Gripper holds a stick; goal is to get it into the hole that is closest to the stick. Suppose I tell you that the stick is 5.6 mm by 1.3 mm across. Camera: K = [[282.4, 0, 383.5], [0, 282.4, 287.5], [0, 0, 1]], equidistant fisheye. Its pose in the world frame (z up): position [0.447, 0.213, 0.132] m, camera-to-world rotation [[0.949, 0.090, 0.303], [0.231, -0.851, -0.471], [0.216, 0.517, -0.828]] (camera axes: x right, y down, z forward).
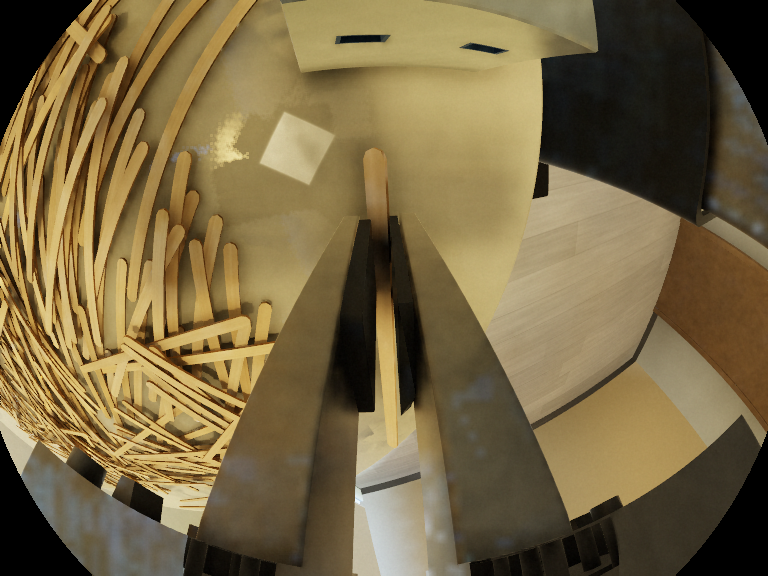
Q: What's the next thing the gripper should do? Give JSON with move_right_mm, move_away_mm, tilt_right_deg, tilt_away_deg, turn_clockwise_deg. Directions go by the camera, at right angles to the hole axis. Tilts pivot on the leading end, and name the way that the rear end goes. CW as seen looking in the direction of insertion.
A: {"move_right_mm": -0.9, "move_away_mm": -0.9, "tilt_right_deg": 1, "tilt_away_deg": 1, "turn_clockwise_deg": 38}
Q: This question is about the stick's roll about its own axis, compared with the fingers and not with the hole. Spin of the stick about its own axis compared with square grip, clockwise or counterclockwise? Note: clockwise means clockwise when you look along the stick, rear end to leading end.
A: Counterclockwise
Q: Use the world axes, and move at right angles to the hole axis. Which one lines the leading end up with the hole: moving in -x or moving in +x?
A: -x
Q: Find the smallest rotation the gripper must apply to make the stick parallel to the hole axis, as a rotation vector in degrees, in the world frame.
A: [0, 0, 1]
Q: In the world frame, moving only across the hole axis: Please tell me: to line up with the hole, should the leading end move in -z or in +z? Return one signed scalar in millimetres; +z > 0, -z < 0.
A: +1
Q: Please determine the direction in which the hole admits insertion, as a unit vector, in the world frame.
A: [-0.30, 0.96, 0.00]
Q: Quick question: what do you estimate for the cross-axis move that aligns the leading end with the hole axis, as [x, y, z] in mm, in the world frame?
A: [-1.0, -0.3, 0.7]
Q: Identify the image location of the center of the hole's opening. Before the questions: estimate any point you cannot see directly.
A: (362, 38)
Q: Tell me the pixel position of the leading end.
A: (374, 147)
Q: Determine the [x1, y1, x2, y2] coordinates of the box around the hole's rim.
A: [339, 35, 385, 43]
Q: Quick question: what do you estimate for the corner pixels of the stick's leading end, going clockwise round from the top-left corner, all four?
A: (364, 148), (367, 147), (384, 147), (381, 147)
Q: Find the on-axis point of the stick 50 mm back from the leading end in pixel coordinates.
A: (384, 319)
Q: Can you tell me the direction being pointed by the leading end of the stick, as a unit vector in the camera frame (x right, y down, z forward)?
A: [-0.05, -0.85, -0.53]
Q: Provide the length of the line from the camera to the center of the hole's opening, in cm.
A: 7.1 cm
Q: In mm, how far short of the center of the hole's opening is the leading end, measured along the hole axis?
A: 27 mm
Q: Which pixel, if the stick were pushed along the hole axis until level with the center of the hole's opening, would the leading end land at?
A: (366, 39)
